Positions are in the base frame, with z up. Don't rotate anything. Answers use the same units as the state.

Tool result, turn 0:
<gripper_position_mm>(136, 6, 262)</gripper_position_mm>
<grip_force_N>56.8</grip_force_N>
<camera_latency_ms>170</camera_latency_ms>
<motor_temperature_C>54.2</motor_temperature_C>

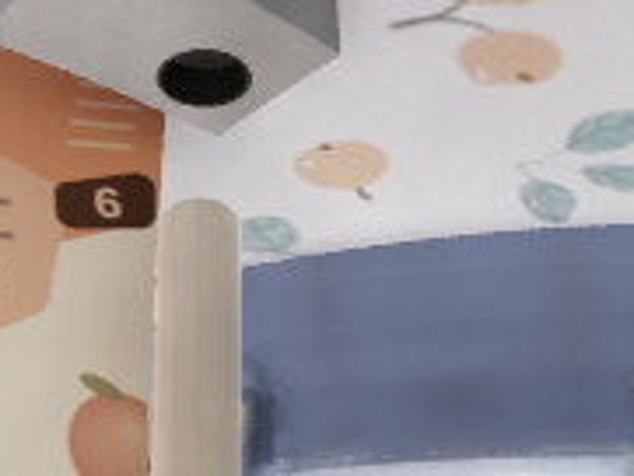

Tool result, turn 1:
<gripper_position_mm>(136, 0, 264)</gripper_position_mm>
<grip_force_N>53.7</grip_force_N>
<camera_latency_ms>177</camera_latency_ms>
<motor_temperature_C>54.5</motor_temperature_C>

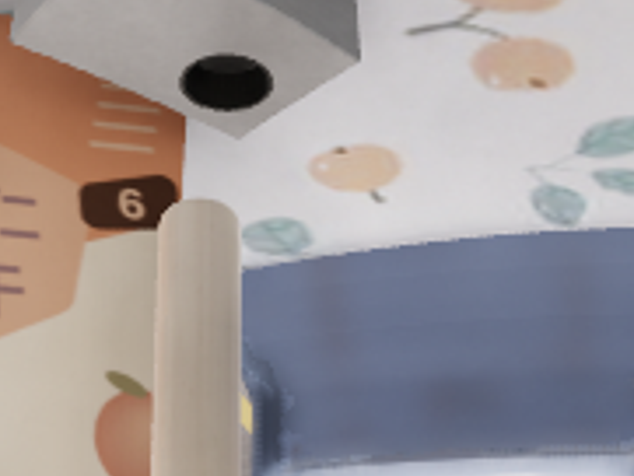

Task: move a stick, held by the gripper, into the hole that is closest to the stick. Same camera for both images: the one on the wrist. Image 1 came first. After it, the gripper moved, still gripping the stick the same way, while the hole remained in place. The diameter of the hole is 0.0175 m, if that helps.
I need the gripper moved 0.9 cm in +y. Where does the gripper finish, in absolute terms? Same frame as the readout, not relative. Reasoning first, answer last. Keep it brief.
Now at (136, 0, 264)
Move by (0, 9, 0)
x: 136 + 0 = 136
y: 0 + 9 = 9
z: 264 + 0 = 264
Final answer: (136, 9, 264)
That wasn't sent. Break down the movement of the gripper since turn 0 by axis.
(0, -6, 2)
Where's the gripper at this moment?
(136, 0, 264)
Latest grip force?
53.7 N
